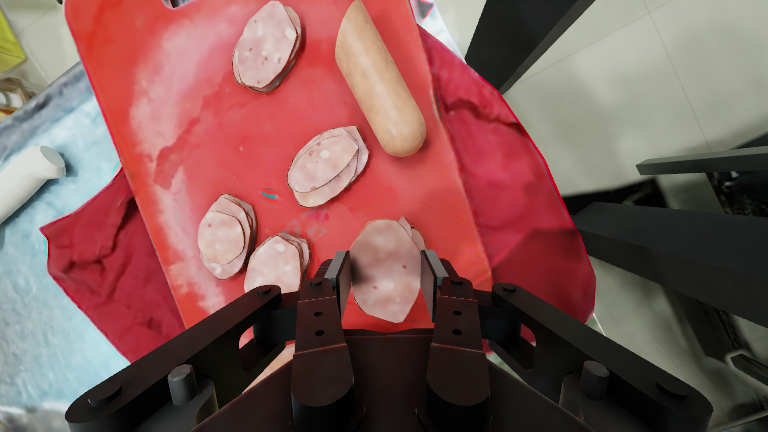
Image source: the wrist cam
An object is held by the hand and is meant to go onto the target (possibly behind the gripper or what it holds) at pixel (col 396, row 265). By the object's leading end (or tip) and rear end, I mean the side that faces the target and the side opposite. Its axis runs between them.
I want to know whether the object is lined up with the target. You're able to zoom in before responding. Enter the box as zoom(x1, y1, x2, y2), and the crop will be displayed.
zoom(290, 130, 510, 350)
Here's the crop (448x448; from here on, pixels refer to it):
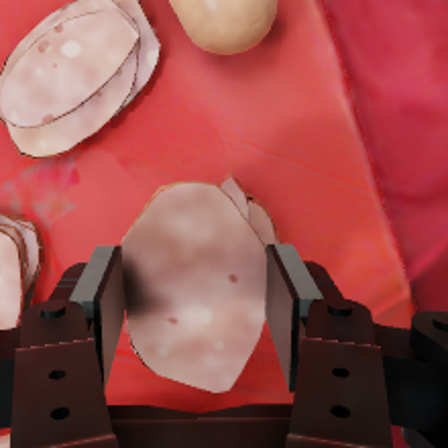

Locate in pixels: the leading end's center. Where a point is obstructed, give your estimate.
[193, 289]

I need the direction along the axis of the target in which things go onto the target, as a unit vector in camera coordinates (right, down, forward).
[0.12, -0.11, 0.99]

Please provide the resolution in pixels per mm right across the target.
2.8

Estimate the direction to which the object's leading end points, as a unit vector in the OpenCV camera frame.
[-0.01, -0.27, 0.96]

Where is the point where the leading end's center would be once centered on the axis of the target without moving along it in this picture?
[204, 321]

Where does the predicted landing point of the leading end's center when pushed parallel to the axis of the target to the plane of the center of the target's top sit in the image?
[207, 250]

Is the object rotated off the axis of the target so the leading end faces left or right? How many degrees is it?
9° left

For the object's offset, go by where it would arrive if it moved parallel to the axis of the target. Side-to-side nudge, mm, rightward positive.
6 mm

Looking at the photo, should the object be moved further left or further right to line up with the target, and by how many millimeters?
Further right, 6 mm

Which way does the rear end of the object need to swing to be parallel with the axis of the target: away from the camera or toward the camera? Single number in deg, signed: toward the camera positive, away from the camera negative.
7

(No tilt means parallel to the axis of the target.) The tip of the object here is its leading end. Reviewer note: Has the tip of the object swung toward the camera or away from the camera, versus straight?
The tip has swung 7° toward the camera.

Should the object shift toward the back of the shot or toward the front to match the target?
Toward the back
